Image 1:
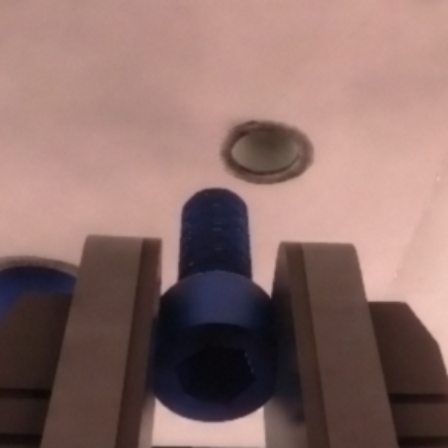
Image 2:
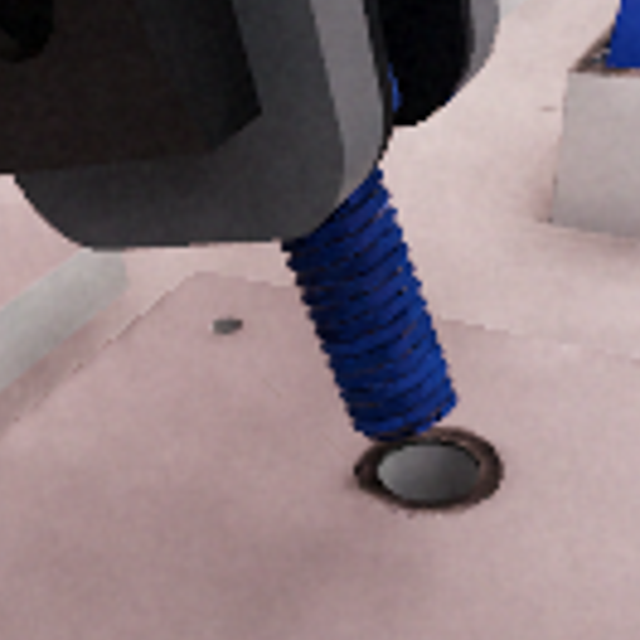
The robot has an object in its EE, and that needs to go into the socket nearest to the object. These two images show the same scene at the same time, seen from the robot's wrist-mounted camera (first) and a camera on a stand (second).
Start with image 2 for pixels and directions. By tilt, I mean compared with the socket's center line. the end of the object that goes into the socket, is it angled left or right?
right
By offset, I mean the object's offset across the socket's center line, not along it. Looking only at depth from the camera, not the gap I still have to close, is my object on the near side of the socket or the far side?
It's on the near side.
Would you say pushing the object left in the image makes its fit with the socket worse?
Yes
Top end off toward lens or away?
away
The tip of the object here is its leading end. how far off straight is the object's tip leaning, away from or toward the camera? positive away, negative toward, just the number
-7°
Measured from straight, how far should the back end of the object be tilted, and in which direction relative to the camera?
7°, toward the camera
